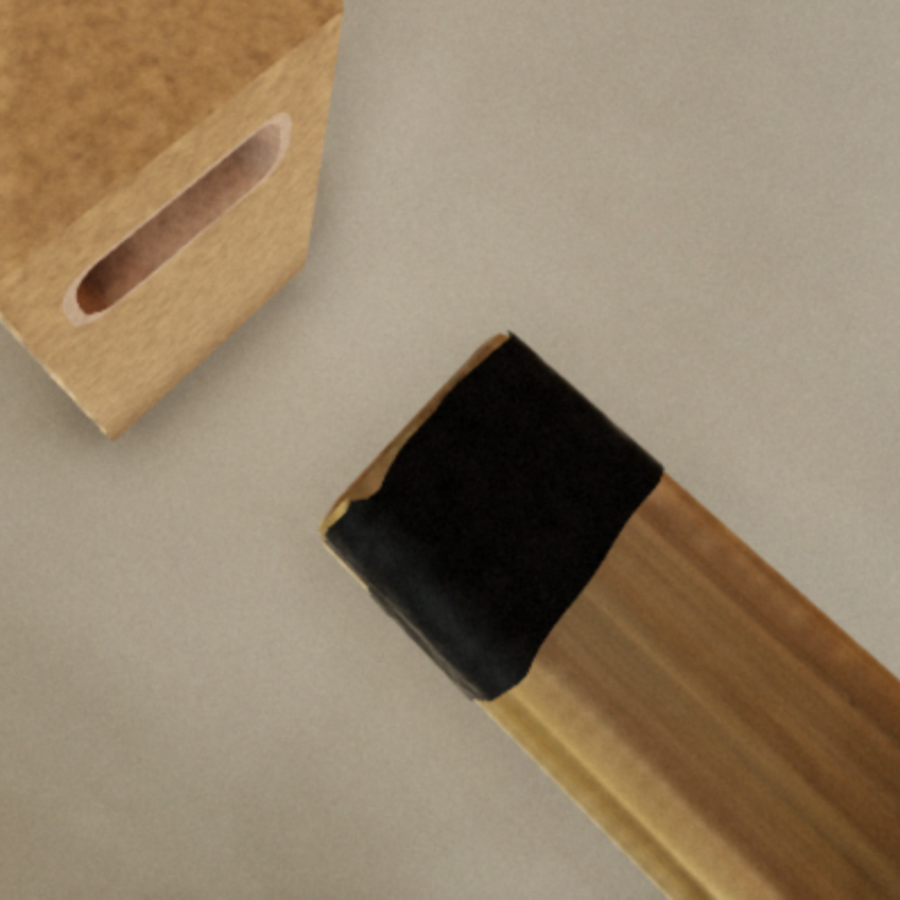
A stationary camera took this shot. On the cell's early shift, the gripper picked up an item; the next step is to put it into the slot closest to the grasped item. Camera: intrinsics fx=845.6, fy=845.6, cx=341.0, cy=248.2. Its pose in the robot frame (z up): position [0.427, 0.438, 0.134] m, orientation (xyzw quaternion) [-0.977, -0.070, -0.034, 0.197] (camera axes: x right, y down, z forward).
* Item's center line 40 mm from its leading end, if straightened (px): (766, 767)
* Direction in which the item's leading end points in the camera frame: [-0.72, -0.66, 0.22]
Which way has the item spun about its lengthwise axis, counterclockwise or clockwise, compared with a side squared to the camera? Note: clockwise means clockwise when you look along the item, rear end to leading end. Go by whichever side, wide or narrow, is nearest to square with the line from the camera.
Clockwise
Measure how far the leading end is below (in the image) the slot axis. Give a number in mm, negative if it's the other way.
-1.0
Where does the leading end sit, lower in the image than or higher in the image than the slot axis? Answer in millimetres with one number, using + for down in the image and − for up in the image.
-1.0
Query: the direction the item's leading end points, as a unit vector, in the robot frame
[-0.80, 0.60, -0.02]
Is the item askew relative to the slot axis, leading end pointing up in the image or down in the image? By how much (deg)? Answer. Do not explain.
Down, 1°
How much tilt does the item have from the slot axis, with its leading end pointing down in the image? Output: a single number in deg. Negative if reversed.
1
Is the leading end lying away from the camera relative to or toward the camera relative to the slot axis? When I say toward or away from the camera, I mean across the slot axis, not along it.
Toward
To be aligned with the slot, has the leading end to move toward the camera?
No
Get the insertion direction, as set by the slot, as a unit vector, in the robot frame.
[-0.80, 0.60, 0.00]
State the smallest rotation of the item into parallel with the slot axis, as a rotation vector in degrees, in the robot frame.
[1, 1, 0]
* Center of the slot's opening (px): (185, 219)
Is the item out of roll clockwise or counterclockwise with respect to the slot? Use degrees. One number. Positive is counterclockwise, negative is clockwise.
-10
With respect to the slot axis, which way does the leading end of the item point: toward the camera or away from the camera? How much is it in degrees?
Away, 1°
